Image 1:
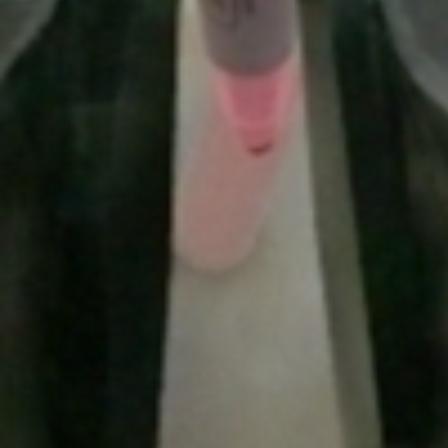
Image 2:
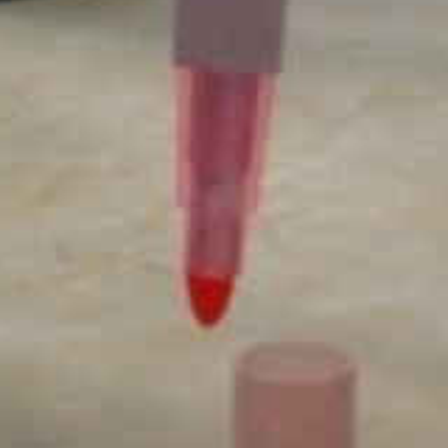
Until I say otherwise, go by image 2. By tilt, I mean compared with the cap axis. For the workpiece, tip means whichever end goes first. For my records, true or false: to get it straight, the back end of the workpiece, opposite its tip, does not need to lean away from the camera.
True

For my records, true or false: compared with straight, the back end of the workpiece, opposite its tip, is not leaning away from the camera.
False

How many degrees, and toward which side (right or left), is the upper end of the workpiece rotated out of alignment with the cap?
4° to the right

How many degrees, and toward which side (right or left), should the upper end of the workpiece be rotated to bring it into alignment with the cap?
4° to the left

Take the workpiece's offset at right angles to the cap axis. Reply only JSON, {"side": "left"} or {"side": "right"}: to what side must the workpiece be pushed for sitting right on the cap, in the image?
{"side": "right"}

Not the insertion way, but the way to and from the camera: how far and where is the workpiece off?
4 mm too far from the camera

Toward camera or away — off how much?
4 mm away from the camera.
